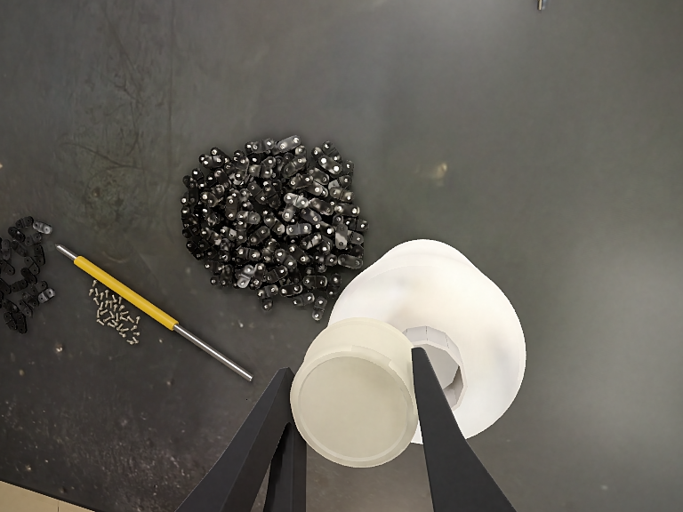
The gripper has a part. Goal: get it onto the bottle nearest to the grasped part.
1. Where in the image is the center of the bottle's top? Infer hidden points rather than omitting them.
[423, 380]

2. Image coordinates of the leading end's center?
[363, 372]

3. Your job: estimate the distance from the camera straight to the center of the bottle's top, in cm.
16.0 cm

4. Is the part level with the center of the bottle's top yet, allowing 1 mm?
No

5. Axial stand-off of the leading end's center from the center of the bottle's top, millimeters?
20.9 mm

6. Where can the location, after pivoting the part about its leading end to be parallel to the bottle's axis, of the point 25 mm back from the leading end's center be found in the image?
[350, 406]

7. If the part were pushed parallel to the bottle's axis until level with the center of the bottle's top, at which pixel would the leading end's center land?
[371, 352]

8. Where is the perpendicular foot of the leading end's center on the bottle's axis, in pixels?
[424, 405]

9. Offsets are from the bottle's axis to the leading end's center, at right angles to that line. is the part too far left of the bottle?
yes

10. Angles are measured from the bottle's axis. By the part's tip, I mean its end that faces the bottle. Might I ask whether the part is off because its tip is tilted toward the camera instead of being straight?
Yes

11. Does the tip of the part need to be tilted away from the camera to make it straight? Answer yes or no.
yes

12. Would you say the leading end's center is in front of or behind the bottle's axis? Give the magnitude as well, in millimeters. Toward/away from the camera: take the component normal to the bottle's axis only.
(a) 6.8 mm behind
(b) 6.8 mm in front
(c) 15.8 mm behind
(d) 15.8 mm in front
b
